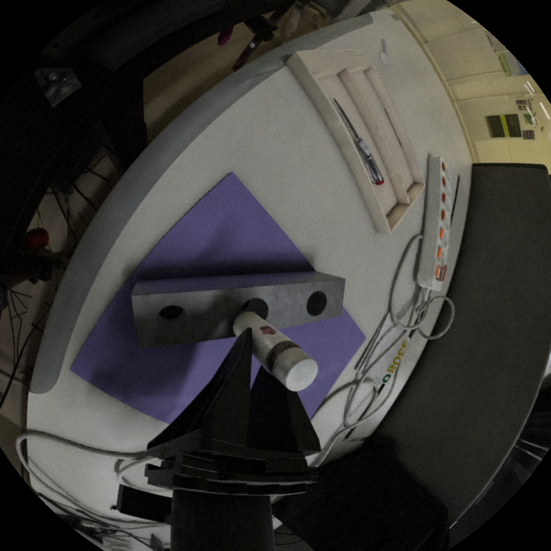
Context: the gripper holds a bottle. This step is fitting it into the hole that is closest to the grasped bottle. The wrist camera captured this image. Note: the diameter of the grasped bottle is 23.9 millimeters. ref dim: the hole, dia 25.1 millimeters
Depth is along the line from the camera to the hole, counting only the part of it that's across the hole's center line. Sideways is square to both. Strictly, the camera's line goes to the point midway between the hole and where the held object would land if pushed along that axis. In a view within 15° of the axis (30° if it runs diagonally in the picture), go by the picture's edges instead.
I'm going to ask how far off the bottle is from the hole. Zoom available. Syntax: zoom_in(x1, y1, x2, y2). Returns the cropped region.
zoom_in(190, 280, 300, 390)
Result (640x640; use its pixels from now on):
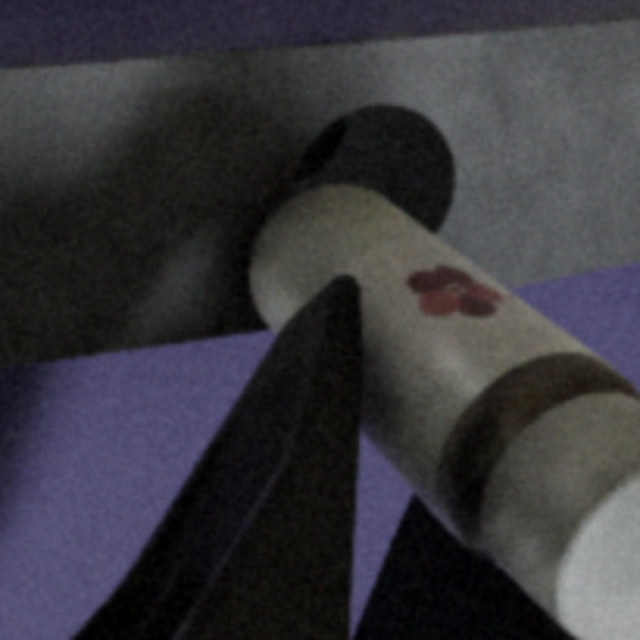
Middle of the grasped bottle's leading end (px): [325, 260]
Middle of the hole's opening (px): [375, 191]
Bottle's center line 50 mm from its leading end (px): [504, 425]
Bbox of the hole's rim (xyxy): [290, 104, 455, 275]
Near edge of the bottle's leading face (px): [268, 212]
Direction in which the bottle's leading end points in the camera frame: [-0.49, -0.17, 0.86]
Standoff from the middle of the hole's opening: 0.7 mm
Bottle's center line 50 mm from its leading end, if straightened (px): [504, 427]
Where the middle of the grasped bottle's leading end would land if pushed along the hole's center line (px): [323, 258]
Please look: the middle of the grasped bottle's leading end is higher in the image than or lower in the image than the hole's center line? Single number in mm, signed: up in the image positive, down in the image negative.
-11.8
